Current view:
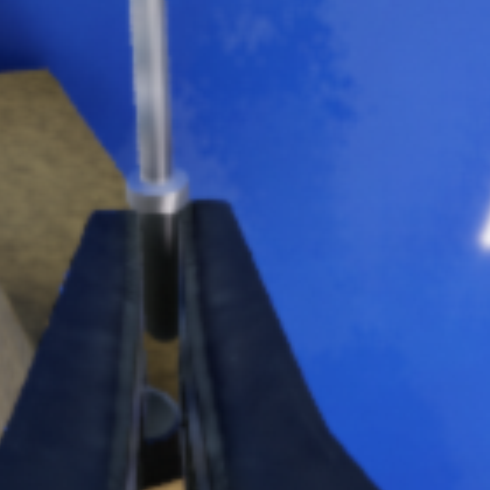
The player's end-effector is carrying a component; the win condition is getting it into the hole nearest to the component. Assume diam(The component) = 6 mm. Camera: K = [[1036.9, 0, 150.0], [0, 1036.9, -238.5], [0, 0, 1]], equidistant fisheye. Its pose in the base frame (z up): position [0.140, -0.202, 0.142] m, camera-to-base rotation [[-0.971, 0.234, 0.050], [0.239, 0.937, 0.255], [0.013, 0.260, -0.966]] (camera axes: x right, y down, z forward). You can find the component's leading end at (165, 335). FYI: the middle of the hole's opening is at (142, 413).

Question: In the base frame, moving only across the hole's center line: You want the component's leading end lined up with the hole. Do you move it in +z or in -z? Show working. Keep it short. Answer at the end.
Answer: Move right ≈ 0.0 mm, along [-0.89, 0.40, 0.22]
Move away from the camera ≈ -2.9 mm, along [-0.20, 0.09, -0.98]
z: 0.0 × 0.22 + -2.9 × -0.98 = 2.8 mm
Answer: +z

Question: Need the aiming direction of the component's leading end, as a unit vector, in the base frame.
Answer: [0.19, 0.97, 0.14]

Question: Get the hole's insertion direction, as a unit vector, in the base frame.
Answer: [0.41, 0.91, 0.00]

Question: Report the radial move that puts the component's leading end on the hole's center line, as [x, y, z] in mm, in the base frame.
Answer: [0.5, -0.2, 2.8]

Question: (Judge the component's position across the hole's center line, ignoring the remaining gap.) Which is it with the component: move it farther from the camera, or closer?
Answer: Move it closer to the camera, 2.9 mm.

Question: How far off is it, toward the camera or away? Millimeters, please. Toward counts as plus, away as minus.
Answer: -2.9 mm

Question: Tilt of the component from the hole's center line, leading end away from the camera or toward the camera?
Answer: Toward

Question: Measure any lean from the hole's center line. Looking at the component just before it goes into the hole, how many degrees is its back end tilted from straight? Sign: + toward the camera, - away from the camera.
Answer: -5°

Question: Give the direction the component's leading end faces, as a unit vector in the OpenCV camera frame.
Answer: [0.05, 0.99, 0.12]

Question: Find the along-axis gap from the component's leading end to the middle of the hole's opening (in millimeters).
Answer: 10.1

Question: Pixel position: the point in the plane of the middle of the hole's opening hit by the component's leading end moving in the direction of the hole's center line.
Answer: (148, 394)
